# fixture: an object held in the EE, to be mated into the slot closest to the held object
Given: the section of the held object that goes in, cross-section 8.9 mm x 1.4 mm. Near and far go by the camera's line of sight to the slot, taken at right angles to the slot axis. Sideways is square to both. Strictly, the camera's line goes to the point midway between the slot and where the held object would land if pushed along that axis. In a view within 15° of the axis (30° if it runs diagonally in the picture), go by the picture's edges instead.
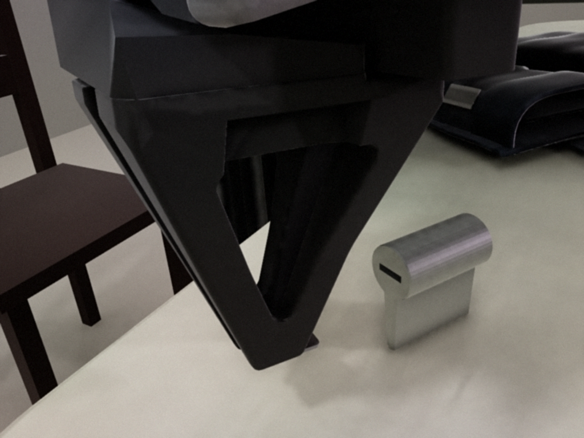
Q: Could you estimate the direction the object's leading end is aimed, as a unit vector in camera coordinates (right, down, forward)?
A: [0.87, -0.16, 0.47]

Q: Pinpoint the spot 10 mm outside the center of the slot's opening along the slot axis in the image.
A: (363, 284)

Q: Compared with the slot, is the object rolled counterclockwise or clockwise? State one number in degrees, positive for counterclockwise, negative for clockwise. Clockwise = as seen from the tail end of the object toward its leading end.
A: -13

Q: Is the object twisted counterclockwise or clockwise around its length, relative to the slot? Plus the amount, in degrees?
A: clockwise, 13 degrees

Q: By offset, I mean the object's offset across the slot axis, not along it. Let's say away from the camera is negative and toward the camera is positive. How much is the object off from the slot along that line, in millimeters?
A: -6 mm

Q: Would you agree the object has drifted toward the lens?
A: No

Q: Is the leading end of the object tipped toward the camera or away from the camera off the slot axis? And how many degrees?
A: away, 5 degrees

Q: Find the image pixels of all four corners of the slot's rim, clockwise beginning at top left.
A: (379, 262), (401, 276), (401, 283), (379, 269)

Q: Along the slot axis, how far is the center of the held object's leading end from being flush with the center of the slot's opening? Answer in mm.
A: 28 mm

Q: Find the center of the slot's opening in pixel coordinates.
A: (390, 273)

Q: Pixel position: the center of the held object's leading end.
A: (312, 334)

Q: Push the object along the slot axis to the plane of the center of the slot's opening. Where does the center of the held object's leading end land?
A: (390, 299)
